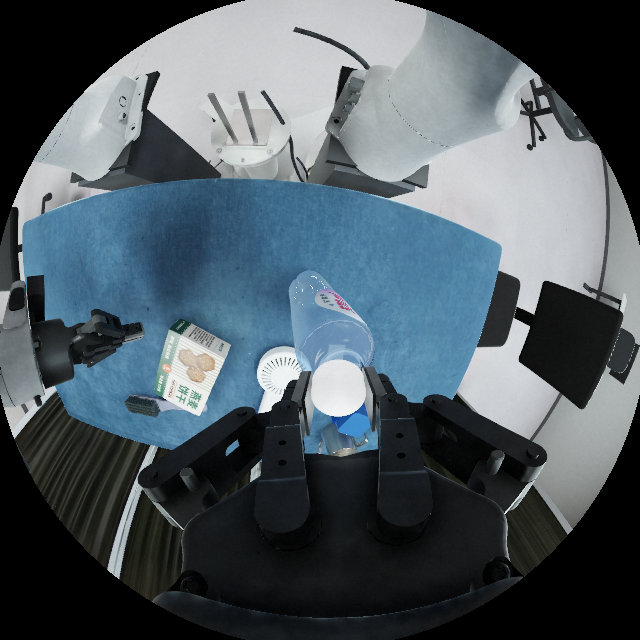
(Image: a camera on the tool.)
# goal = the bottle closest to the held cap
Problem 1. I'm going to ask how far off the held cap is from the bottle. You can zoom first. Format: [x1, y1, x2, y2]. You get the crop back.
[280, 320, 380, 420]
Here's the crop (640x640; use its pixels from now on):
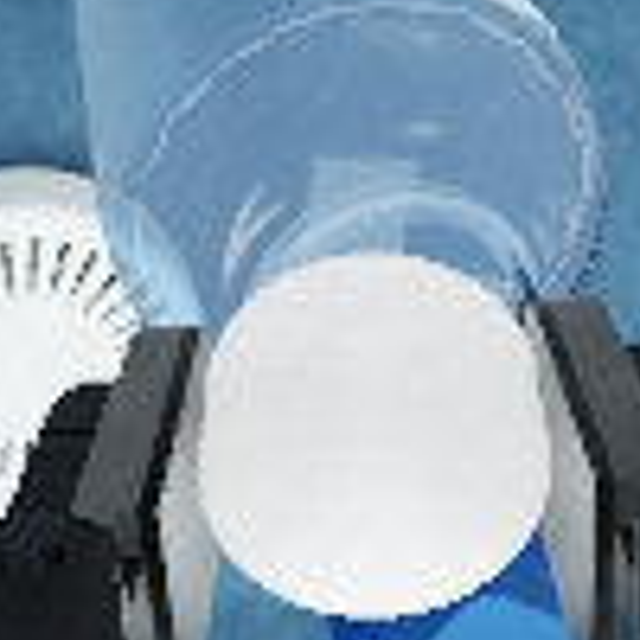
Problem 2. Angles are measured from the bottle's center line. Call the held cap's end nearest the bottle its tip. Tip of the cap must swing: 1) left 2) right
1
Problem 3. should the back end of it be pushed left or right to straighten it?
right
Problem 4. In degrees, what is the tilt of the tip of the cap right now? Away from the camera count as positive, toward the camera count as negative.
+9°
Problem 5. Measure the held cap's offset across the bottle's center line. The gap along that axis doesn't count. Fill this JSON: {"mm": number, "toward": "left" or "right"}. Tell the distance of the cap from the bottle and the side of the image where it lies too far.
{"mm": 5.0, "toward": "left"}
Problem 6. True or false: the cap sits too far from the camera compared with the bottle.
False
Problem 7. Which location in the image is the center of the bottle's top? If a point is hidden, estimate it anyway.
(396, 326)
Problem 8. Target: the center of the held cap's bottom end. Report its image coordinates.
(371, 401)
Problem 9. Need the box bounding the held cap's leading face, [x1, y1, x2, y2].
[205, 252, 537, 533]
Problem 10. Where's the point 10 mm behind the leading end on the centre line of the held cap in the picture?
(374, 458)
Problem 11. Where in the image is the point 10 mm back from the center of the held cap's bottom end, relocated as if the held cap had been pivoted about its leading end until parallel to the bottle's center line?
(395, 466)
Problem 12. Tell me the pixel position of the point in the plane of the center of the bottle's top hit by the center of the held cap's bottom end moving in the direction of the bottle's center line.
(345, 329)
